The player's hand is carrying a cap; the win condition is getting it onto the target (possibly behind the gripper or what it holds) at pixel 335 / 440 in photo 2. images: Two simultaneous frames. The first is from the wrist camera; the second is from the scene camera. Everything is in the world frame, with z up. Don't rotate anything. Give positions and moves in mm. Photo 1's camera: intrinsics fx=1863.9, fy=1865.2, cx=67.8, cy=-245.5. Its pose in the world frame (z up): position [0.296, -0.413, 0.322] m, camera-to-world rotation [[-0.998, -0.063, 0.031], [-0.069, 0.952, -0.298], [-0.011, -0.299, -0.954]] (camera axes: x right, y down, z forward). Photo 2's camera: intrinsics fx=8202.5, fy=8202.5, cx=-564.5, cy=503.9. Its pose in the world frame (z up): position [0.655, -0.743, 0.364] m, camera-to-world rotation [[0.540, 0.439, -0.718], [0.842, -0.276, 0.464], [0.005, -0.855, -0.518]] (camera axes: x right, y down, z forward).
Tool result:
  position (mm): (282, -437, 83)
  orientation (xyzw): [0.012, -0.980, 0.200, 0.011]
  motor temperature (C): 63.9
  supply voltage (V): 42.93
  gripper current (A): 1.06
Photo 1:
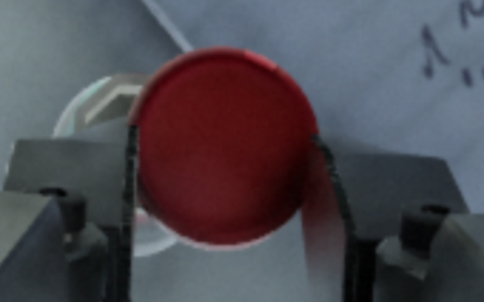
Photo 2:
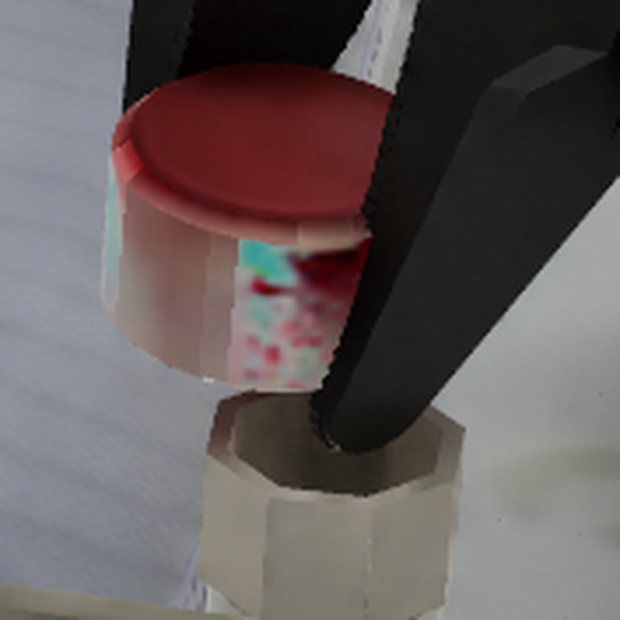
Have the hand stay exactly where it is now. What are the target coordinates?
(282, -437, 83)
